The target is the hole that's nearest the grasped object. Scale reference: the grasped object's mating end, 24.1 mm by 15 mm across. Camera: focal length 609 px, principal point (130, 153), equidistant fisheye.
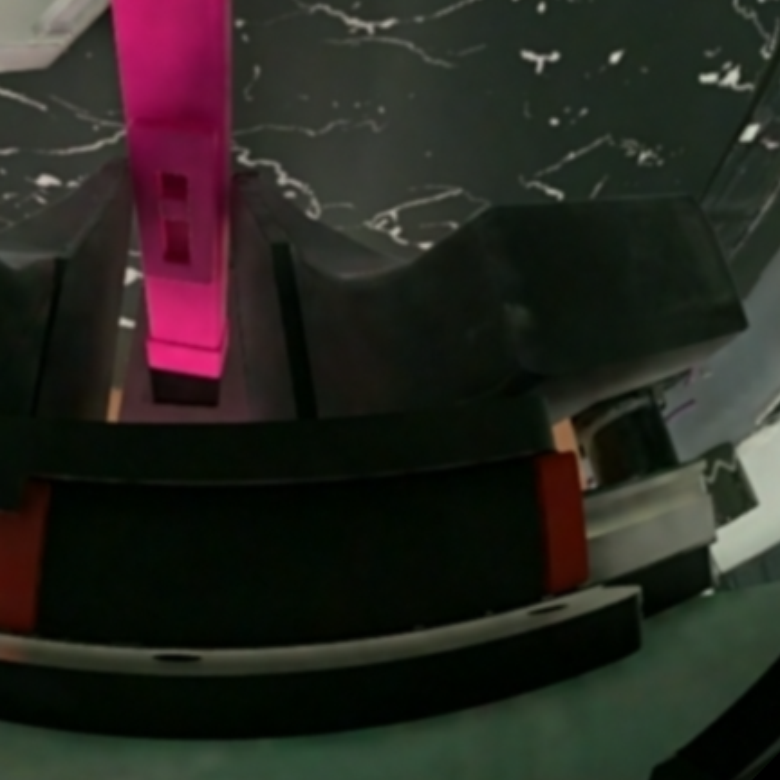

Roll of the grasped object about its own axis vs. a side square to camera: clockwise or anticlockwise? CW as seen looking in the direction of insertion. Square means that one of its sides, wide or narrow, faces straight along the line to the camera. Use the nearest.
clockwise
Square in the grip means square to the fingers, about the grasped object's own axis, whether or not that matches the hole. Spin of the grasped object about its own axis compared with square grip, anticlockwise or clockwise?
clockwise
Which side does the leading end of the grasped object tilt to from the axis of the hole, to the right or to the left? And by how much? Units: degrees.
left, 1°
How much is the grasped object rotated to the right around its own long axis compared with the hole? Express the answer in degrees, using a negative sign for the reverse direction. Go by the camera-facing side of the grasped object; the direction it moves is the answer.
-7
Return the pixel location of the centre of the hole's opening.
(182, 382)
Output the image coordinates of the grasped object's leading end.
(188, 355)
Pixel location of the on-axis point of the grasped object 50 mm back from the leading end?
(186, 260)
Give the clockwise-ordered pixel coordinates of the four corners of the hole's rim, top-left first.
(147, 358), (222, 362), (218, 407), (140, 402)
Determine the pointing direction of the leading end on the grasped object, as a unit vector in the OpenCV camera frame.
[0.09, 0.77, 0.63]
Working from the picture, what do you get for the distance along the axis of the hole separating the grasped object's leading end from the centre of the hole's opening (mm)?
19.4 mm
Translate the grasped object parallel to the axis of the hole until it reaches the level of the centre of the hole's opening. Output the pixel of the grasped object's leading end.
(189, 382)
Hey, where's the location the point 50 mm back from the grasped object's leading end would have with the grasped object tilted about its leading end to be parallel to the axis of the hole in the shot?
(184, 260)
